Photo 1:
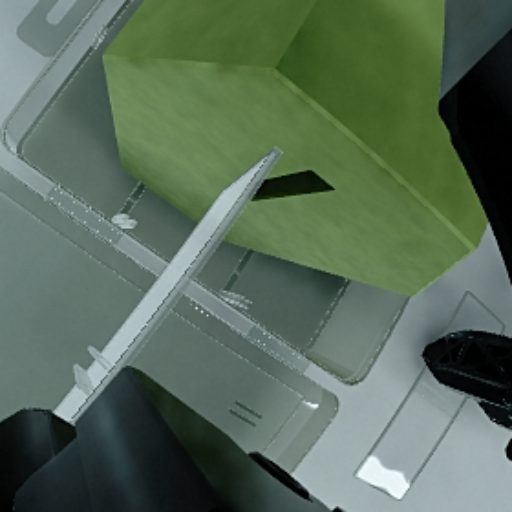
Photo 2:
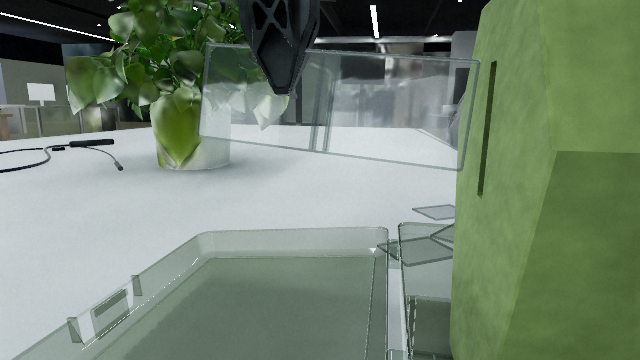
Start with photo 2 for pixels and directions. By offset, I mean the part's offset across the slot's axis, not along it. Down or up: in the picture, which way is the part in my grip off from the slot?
up
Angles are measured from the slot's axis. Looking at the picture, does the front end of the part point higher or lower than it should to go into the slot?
lower
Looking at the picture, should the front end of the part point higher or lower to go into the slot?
higher
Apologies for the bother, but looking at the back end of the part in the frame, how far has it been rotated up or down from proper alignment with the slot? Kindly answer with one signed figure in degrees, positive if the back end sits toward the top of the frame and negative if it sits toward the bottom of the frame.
+5°
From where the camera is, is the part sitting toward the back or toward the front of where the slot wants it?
back
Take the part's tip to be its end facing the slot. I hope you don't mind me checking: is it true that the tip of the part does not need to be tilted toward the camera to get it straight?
Yes
